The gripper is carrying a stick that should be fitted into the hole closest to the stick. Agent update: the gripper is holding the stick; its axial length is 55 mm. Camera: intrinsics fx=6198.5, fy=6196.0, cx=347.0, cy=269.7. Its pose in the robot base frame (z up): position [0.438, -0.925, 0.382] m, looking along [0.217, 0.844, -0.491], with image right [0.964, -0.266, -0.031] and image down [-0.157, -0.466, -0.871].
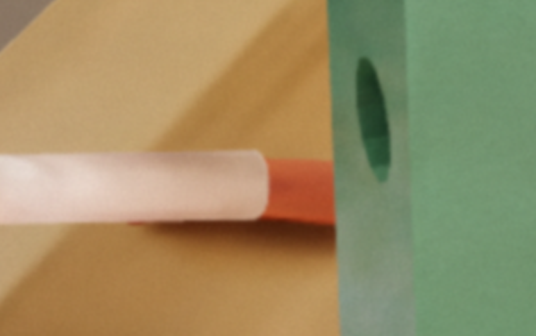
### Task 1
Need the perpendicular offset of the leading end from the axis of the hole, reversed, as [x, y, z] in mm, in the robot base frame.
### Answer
[0.0, -0.1, 5.5]
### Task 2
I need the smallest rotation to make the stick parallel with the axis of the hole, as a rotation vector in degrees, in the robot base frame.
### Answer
[0, -8, 1]
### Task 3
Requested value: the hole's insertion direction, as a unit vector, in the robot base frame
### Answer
[1.00, 0.00, 0.00]
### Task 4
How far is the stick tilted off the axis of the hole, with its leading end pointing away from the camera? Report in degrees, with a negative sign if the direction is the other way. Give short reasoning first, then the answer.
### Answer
If it were straight, the stick would be seen about 78° from end-on
It's seen about 75° from end-on
Its rear end leans 78 - 75 = 3° towards the camera, so its leading end points away from the camera
Final answer: +3
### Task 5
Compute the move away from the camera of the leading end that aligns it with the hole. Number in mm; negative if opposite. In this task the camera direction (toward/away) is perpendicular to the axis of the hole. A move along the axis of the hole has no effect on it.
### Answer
-2.8
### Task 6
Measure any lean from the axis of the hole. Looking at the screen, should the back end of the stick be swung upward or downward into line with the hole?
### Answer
downward
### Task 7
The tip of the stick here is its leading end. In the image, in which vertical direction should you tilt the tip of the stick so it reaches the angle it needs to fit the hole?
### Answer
Up
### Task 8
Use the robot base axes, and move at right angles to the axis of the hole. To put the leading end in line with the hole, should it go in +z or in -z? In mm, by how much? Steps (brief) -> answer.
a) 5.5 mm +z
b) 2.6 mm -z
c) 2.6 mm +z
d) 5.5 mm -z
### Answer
Move down in the image ≈ -4.7 mm, along [0.00, -0.49, -0.87]
Move away from the camera ≈ -2.8 mm, along [0.00, 0.87, -0.49]
z: -4.7 × -0.87 + -2.8 × -0.49 = 5.5 mm
Final answer: a
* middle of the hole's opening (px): (373, 119)
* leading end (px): (261, 184)
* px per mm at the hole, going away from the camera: 2.2
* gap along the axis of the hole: 11.7 mm
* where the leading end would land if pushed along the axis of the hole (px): (374, 167)
